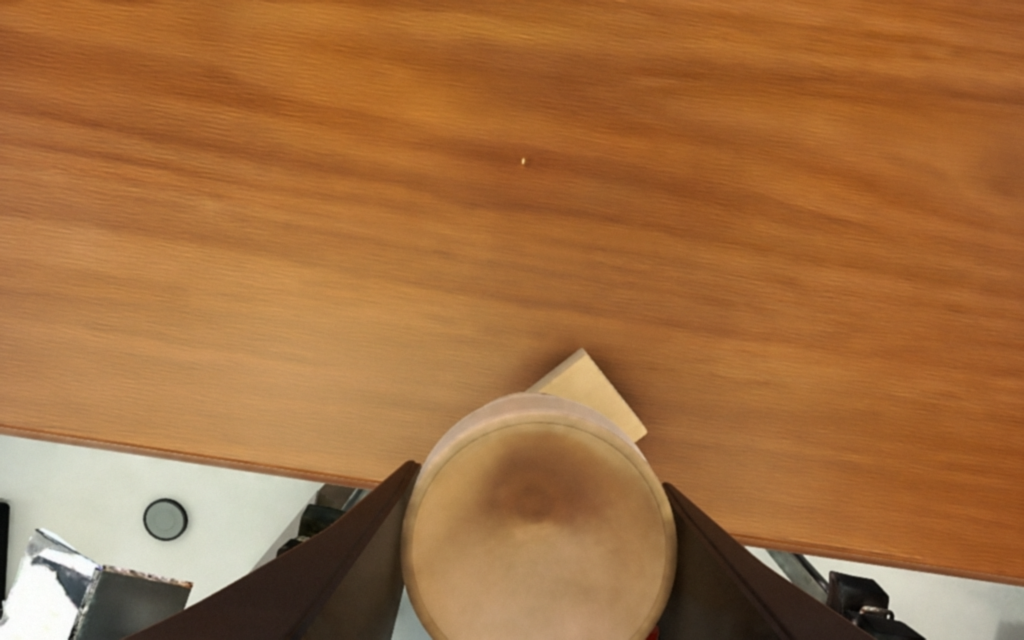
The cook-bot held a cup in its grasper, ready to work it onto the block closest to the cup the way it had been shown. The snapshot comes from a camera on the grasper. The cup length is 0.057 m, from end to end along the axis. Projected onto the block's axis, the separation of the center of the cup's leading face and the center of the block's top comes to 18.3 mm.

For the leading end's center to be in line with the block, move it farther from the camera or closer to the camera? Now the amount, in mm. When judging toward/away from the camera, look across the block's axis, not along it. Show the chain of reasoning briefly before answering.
Leading end at (530, 472), block at (576, 425)
Gap along the axis ≈ 18.3 mm
Pushed straight on, it lands at (529, 451)
Its miss has a component of 19.2 px farther from the camera
Scale that way ≈ 3.47 px/mm
Offset = 19.2 / 3.47 = 5.5 mm
=> Closer, 5.5 mm
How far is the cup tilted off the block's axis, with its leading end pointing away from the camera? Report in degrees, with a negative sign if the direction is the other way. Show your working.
If it were straight, the cup would be seen about 18° from end-on
It's seen about 13° from end-on
Its back end leans 18 - 13 = 5° closer to the camera, so its leading end points farther from the camera
=> +5
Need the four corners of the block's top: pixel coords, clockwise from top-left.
(504, 416), (586, 352), (649, 433), (567, 495)
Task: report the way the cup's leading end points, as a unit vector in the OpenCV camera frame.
[0.00, 0.00, 1.00]
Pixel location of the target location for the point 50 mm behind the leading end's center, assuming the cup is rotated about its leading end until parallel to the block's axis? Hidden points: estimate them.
(531, 563)
